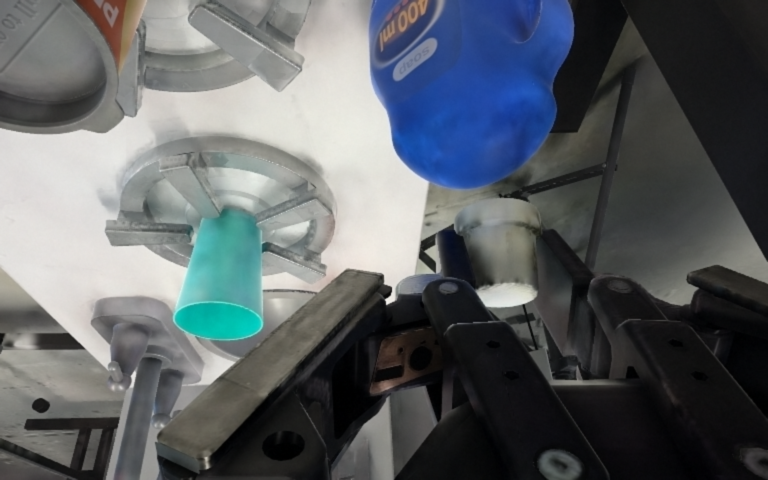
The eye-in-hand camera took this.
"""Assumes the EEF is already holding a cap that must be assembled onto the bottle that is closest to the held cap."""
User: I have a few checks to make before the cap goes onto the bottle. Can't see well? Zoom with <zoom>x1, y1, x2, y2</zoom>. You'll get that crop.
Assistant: <zoom>390, 100, 640, 350</zoom>
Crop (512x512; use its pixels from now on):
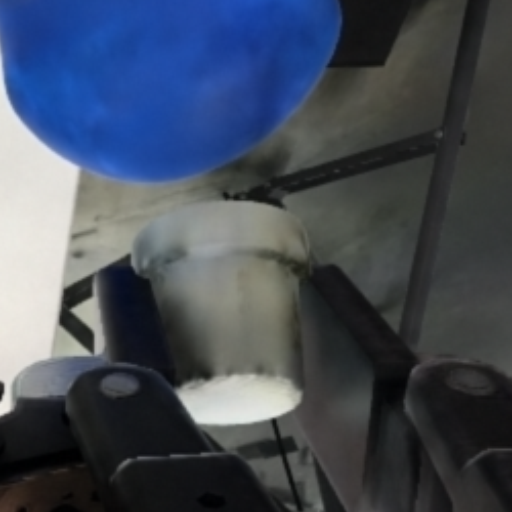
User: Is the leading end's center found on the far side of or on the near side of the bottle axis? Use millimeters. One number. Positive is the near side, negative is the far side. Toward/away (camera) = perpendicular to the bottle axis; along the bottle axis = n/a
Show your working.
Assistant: Leading end at (217, 243), bottle at (199, 141)
Gap along the axis ≈ 15.9 mm
Pushed straight on, it lands at (200, 162)
Its miss has a component of 20.4 px to the far side
Scale that way ≈ 4.19 px/mm
Offset = 20.4 / 4.19 = 4.9 mm
=> -4.9
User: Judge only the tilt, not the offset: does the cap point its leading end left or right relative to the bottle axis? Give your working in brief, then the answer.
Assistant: Leading end at (217, 243)
20 mm back along its center line: (229, 369)
If it were straight, that would be at (241, 360)
The difference has a component of 14.1 px left
At about 7.39 px/mm, that's 14.1 / 7.39 = 1.9 mm
Its rear end leans asin(1.9 / 20) = 5° that way, so its leading end points right
=> Right
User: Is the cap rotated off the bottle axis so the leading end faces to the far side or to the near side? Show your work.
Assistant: Leading end at (217, 243)
20 mm back along its center line: (229, 369)
If it were straight, that would be at (241, 360)
The difference has a component of 7.9 px to the far side
At about 3.54 px/mm, that's 7.9 / 3.54 = 2.2 mm
Its rear end leans asin(2.2 / 20) = 6° that way, so its leading end points to the near side
=> Near side
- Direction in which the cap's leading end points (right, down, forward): [0.01, -0.89, 0.45]
